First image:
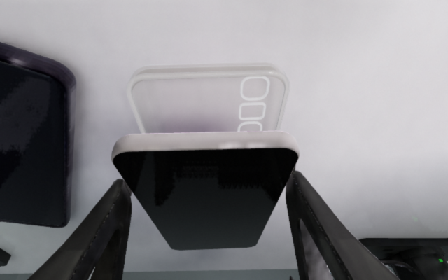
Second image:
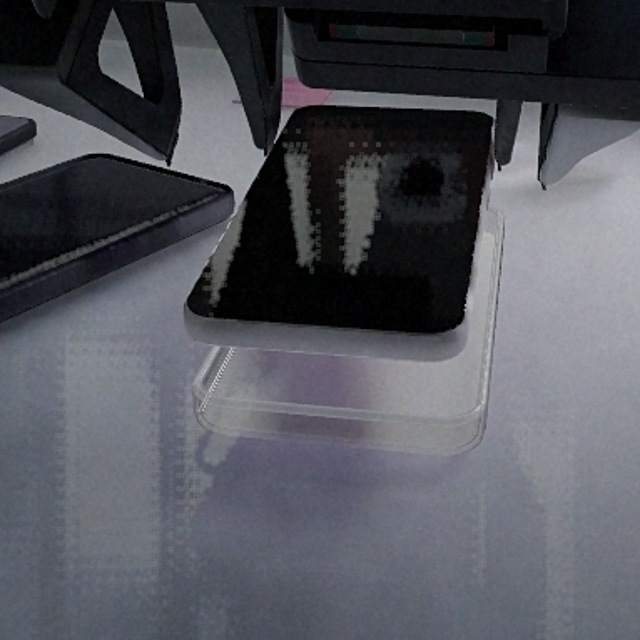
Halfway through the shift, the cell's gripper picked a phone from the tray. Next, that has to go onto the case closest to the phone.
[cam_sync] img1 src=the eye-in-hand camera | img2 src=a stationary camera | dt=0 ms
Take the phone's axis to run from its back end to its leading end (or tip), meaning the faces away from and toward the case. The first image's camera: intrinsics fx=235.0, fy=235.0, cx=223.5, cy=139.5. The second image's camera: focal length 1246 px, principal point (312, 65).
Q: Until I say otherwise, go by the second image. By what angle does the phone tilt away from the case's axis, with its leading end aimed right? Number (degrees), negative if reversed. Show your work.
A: Leading end at (363, 223)
10 mm back along its center line: (362, 192)
If it were straight, that would be at (363, 191)
The difference has a component of 0.8 px left
At about 3.43 px/mm, that's 0.8 / 3.43 = 0.2 mm
Its back end leans asin(0.2 / 10) = 1° that way, so its leading end points right
=> +1
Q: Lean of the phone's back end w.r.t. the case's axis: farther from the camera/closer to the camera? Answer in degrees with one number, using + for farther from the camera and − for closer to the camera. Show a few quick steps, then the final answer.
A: If it were straight, the phone would be seen about 68° from end-on
It's seen about 64° from end-on
Its back end leans 68 - 64 = 4° closer to the camera, so its leading end points farther from the camera
=> -4
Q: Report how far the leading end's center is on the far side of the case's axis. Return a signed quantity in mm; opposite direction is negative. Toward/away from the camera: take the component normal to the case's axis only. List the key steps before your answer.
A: The second image: leading end at (363, 223), case at (371, 282)
The first image: leading end at (211, 205), case at (213, 174)
Let g be the gap along the axis, d the offset away from the second image's camera, and s the offset to the right in the second image
s ≈ -2.6 mm
In the second image it looks 17.1 mm out along the axis: 0.91 g + 0.41 d = 17.1
In the first image it looks 19.1 mm out along the axis: 0.83 g - 0.55 d - 0.09 s = 19.1
Solving: g = 20.4 mm, d = -3.5 mm
=> -3.5
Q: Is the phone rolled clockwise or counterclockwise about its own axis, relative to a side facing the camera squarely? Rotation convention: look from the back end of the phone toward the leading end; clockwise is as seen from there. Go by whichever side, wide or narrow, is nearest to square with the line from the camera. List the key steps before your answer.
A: Across its leading end, its midline runs from (248, 217) to (482, 230)
Square to the camera, that would run from (245, 225) to (482, 221)
So it's rolled about 9° clockwise
=> Clockwise
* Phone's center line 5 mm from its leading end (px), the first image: (211, 213)
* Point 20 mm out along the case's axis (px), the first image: (214, 201)
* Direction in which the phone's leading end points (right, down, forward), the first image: [-0.04, -0.79, 0.61]
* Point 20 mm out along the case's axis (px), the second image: (372, 220)
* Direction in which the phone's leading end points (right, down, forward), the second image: [0.03, 0.94, 0.33]
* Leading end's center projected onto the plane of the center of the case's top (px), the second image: (363, 287)
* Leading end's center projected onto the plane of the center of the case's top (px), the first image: (211, 177)
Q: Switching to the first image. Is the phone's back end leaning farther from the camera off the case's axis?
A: Yes
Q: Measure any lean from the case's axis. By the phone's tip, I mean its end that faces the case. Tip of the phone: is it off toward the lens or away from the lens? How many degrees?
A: Toward the lens, 5°
